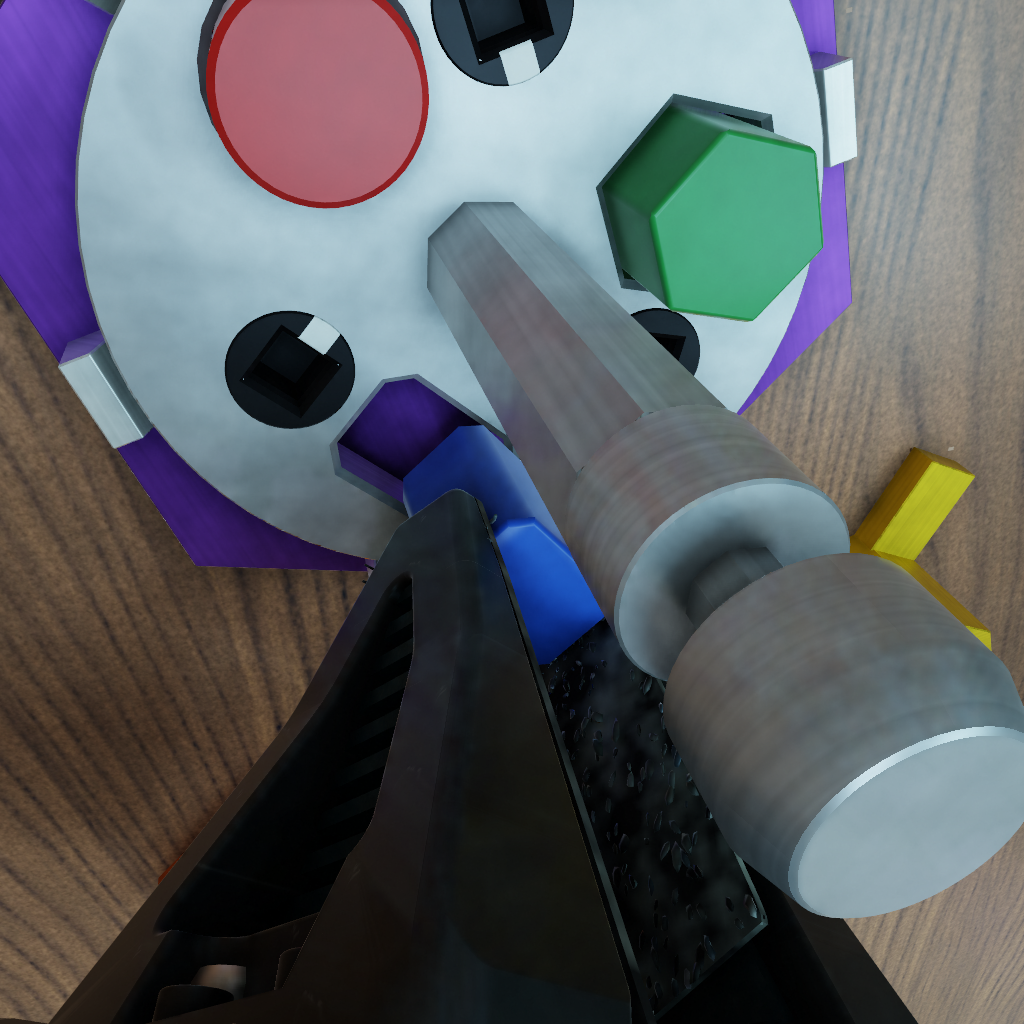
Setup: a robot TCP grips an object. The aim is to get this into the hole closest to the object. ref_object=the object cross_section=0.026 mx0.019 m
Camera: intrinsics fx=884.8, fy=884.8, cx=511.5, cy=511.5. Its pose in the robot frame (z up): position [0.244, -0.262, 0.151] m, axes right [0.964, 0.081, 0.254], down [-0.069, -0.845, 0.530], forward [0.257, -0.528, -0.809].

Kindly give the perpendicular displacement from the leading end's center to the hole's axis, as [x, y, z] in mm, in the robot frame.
[-9.3, 6.2, 0.0]
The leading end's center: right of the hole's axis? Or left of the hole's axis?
right
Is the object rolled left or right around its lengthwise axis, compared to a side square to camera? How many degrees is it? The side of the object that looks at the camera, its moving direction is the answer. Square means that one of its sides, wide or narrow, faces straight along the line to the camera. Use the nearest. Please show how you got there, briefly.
Across its leading end, its midline runs from (440, 528) to (518, 457)
Square to the camera, that would run from (430, 516) to (527, 469)
So it's rolled about 19° left
Answer: left, 19 degrees
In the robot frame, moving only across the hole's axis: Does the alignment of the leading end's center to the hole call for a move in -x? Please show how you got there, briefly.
Move right ≈ -6.4 mm, along [0.93, 0.37, 0.00]
Move away from the camera ≈ -9.2 mm, along [0.37, -0.93, 0.00]
x: -6.4 × 0.93 + -9.2 × 0.37 = -9.4 mm
Answer: yes
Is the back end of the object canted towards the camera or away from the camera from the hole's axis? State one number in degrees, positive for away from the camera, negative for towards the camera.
-1
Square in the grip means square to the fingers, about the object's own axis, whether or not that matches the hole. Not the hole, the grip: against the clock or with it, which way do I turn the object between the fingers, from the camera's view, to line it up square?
against
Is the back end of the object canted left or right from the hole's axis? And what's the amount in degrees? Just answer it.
right, 1 degree
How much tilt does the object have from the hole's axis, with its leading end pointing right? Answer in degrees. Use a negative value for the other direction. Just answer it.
-1
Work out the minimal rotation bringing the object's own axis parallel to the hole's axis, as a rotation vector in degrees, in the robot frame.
[1, -1, 0]
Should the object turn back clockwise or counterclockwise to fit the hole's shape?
counterclockwise
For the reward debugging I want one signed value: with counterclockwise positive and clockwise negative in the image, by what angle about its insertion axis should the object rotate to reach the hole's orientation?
8°
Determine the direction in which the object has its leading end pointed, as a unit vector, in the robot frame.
[-0.01, -0.02, -1.00]
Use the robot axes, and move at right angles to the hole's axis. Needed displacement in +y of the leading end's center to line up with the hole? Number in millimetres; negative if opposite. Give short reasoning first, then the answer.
Move right ≈ -6.4 mm, along [0.93, 0.37, 0.00]
Move away from the camera ≈ -9.2 mm, along [0.37, -0.93, 0.00]
y: -6.4 × 0.37 + -9.2 × -0.93 = 6.2 mm
Answer: 6.2
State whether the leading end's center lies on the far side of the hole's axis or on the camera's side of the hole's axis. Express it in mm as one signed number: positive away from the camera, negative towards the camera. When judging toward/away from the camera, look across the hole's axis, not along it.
9.2
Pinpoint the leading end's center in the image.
(479, 493)
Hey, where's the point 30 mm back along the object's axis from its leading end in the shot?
(527, 592)
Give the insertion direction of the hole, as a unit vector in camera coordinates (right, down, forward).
[-0.25, -0.53, 0.81]
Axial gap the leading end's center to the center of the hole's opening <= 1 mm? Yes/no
no
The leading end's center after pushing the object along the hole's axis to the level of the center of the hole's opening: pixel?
(475, 484)
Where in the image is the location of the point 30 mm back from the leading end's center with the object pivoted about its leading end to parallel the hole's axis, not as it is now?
(524, 596)
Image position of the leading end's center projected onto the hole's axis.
(428, 465)
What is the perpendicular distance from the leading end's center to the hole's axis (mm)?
11.2 mm
